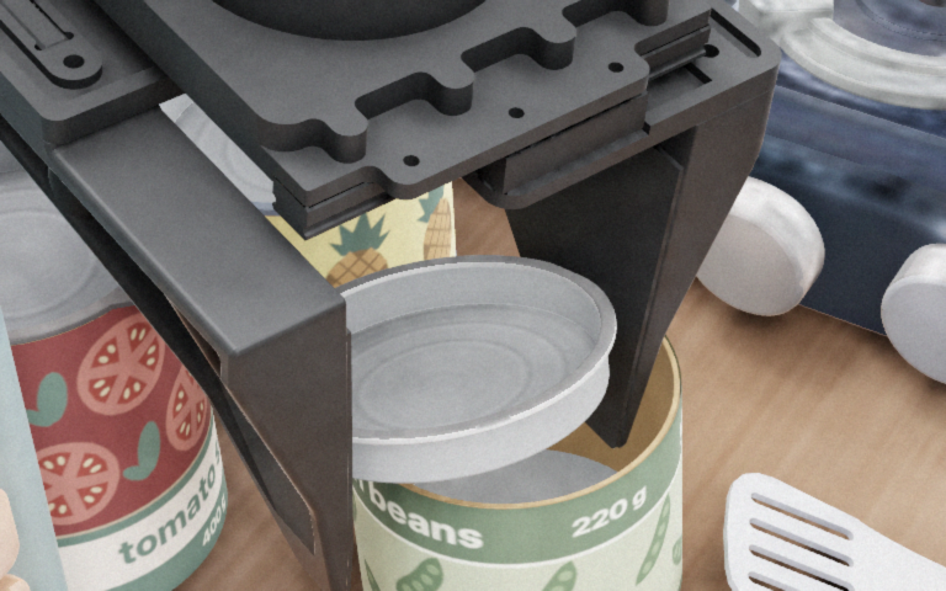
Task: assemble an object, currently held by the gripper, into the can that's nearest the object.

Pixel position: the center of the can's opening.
(509, 382)
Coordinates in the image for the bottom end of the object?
(445, 393)
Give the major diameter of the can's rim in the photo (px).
329
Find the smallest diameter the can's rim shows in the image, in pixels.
228
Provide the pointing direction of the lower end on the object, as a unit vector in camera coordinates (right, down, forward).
[0.15, 0.87, 0.46]
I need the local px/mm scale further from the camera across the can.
3.8
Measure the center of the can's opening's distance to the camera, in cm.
45.3 cm
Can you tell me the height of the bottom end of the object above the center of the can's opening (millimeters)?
9.4
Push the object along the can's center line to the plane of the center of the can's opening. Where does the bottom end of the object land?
(448, 430)
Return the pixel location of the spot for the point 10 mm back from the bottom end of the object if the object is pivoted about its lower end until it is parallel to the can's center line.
(441, 352)
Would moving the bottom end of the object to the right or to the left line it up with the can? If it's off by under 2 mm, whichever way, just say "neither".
Right
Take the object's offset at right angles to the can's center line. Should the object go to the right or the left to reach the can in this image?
The right
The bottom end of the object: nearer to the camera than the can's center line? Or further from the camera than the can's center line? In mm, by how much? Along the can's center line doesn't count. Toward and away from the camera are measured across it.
11.3 mm nearer
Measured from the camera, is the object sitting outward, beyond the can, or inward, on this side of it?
Inward
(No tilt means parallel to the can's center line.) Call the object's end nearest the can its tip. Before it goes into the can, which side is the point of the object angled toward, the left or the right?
It's angled toward the right.
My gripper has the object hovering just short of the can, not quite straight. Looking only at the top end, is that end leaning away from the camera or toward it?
Away from the camera.
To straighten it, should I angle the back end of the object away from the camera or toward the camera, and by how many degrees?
Toward the camera, 14 degrees
